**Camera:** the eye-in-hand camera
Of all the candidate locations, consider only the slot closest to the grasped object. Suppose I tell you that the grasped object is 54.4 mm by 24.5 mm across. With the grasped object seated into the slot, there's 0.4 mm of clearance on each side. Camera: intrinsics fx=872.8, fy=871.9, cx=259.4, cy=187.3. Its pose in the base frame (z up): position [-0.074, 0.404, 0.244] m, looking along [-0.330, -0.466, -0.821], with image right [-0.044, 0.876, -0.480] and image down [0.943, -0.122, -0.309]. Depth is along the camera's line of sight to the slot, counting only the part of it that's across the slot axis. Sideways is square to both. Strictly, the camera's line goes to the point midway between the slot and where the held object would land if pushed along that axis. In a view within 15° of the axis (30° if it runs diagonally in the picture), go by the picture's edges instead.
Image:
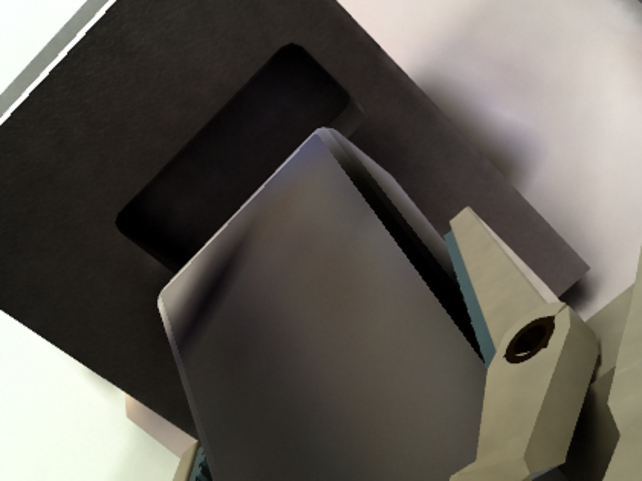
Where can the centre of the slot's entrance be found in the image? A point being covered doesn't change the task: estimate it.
[240, 168]

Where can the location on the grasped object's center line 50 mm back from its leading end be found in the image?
[358, 397]

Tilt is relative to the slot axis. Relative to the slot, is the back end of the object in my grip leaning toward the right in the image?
Yes

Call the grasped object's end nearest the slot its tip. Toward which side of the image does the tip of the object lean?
Left

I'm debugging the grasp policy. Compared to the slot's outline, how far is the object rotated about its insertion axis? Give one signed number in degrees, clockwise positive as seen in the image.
-3°

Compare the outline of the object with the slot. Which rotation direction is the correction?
Clockwise

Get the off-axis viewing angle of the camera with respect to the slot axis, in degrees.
25°

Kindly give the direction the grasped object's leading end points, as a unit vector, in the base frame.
[-0.75, -0.56, -0.35]

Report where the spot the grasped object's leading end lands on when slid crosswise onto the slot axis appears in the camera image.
[242, 174]

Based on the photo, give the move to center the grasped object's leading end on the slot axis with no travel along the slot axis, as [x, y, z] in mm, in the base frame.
[-9.6, -0.5, 12.8]

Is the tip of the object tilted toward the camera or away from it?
toward

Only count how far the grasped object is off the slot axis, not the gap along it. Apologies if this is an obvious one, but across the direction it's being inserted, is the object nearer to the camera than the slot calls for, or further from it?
further

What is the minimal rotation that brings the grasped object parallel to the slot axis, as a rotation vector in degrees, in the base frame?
[6, -9, 1]

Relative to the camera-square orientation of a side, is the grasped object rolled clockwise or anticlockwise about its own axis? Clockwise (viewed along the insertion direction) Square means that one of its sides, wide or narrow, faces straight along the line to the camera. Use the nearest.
anticlockwise

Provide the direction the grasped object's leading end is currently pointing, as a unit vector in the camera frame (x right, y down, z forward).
[-0.29, -0.52, 0.80]

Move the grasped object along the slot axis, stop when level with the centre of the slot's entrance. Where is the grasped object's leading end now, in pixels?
[268, 227]

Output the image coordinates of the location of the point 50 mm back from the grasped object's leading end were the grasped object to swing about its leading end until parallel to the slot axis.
[331, 368]

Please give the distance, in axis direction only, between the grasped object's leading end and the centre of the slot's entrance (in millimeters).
3.0 mm

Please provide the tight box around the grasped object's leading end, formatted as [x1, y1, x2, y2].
[153, 119, 387, 334]
